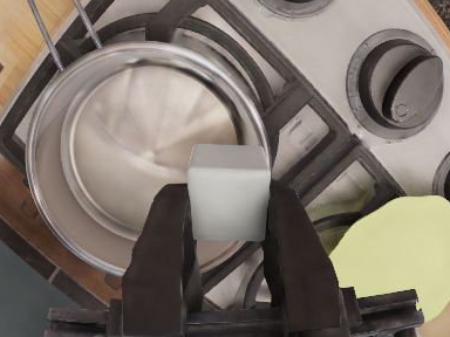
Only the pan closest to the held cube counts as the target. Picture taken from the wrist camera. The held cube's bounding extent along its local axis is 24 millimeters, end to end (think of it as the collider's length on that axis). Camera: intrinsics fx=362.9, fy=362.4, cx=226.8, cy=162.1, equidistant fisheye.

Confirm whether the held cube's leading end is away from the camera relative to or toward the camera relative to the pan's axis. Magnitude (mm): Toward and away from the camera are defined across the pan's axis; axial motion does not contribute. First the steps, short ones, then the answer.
Leading end at x=227, y=176, pan at x=141, y=174
Gap along the axis ≈ 5.9 mm
Pushed straight in, it lands at x=226, y=171
Its miss has a component of 27.3 px toward the camera
Scale that way ≈ 2.57 px/mm
Offset = 27.3 / 2.57 = 10.6 mm
Final answer: Toward, 10.6 mm

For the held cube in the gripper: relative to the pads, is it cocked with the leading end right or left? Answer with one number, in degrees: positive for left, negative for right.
0

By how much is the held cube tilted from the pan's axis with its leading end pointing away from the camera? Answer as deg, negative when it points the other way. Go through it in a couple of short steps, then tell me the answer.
If it were straight, the held cube would be seen about 19° from end-on
It's seen about 21° from end-on
Its back end leans 21 - 19 = 2° away from the camera, so its leading end points toward the camera
Final answer: -2

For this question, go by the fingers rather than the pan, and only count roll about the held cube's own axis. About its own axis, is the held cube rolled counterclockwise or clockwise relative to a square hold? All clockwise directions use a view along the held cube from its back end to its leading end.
Clockwise
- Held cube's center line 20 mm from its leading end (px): x=228, y=200
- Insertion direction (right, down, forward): [-0.02, -0.30, 0.96]
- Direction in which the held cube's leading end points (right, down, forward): [-0.02, -0.32, 0.95]
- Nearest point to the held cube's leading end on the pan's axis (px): x=137, y=179
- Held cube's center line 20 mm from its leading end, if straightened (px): x=228, y=198
